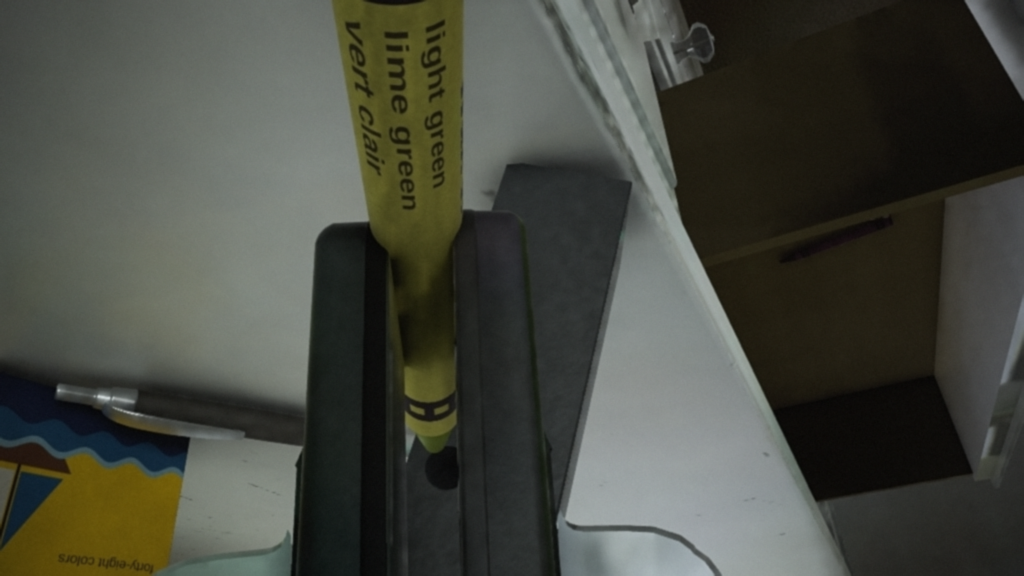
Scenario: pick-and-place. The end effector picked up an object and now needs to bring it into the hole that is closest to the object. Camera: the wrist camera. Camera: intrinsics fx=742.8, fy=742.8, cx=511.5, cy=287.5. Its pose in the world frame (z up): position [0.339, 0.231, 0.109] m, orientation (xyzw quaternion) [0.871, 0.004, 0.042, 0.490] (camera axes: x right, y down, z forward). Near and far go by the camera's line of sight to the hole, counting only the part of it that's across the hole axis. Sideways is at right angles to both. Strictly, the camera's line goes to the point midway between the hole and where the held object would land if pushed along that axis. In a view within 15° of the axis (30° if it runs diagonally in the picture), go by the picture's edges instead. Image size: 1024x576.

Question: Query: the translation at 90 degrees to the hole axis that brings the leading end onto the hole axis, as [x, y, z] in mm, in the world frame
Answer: [-0.8, -0.1, -3.4]
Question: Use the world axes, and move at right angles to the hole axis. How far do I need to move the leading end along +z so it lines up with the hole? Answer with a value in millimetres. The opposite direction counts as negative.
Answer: -3
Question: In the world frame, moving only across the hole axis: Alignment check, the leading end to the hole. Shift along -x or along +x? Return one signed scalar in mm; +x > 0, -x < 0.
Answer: -1
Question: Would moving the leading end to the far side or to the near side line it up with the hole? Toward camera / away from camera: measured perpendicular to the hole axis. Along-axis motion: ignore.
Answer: far side
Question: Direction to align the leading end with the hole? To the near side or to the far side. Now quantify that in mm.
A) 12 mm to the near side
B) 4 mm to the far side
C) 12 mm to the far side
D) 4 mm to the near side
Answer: B
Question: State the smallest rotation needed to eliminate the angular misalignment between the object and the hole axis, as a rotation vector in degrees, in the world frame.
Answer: [0, 0, 6]
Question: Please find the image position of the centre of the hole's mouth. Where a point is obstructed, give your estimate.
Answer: [447, 467]
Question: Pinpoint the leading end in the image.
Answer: [434, 444]
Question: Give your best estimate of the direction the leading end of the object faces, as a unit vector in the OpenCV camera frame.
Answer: [-0.06, 0.53, 0.85]
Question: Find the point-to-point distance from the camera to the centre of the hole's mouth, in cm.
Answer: 13.5 cm
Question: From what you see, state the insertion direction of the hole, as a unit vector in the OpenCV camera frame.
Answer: [0.05, 0.51, 0.86]
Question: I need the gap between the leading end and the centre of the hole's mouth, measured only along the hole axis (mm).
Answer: 22 mm
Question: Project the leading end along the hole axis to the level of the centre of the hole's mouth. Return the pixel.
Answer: [452, 486]
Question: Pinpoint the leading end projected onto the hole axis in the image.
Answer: [429, 422]
